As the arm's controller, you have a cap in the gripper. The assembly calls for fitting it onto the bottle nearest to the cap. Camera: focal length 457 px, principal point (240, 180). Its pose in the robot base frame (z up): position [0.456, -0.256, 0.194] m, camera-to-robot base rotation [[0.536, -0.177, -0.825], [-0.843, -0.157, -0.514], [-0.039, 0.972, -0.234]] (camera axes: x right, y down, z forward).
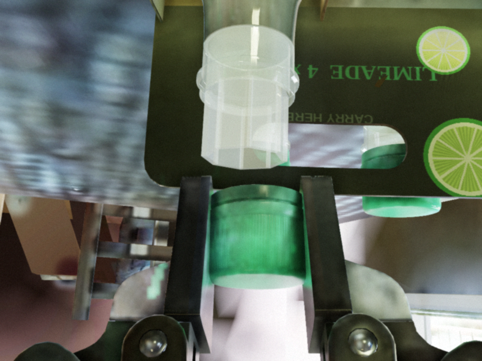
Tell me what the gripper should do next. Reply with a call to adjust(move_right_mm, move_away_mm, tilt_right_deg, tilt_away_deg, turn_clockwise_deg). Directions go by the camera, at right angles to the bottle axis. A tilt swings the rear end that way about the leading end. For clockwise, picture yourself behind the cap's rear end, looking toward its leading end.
adjust(-3.4, -9.5, -2, 8, 0)
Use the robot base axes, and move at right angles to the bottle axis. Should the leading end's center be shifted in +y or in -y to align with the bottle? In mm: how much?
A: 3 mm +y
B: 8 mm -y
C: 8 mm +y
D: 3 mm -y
C
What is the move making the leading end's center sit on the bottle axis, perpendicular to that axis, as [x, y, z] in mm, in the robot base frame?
[6.1, 8.1, 0.0]
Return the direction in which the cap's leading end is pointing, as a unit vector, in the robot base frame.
[-0.14, -0.06, -0.99]
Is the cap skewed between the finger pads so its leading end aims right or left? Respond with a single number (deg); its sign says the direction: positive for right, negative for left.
0.8
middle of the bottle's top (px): (245, 158)
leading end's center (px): (257, 201)
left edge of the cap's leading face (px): (208, 201)
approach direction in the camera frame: [0.04, -0.97, 0.23]
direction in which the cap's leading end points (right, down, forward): [0.01, -0.93, 0.37]
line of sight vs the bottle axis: 73.8 deg
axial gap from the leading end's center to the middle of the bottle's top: 9 mm
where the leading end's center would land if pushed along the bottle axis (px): (258, 169)
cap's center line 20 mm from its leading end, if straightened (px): (254, 280)
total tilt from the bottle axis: 8.6 deg
